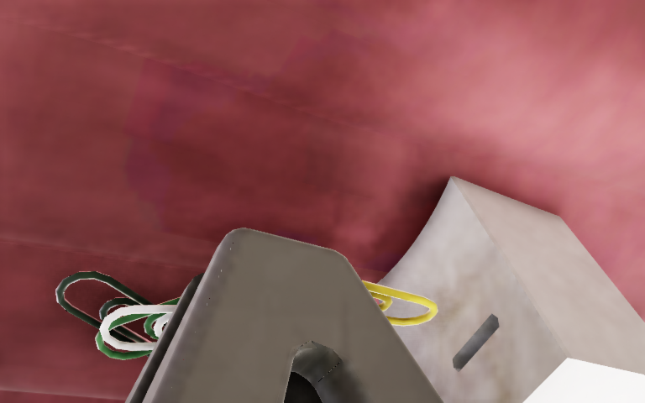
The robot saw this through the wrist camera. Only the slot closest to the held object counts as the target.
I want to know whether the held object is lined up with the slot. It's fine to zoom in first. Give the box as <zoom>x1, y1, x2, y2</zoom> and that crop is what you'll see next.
<zoom>330, 213, 520, 403</zoom>
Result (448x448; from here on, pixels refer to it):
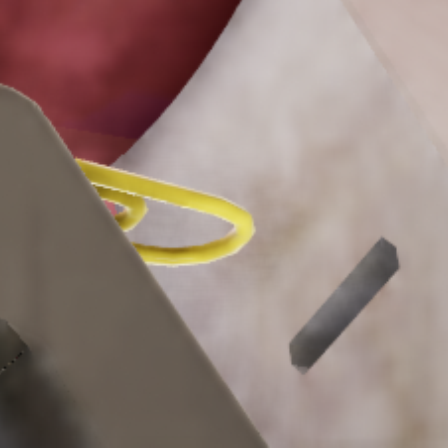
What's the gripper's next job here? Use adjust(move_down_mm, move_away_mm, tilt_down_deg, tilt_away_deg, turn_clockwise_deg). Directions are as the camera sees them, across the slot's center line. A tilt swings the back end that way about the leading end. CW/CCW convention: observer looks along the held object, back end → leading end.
adjust(2.0, -6.4, 1, -2, -23)
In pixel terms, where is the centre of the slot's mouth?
(342, 307)
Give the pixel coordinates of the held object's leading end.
(239, 245)
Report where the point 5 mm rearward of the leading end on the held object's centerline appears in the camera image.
(166, 227)
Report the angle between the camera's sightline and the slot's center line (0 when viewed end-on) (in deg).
48
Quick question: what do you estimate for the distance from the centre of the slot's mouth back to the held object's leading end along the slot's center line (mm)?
2
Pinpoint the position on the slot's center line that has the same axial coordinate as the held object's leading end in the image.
(309, 300)
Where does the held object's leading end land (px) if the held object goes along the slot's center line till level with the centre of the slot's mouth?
(270, 253)
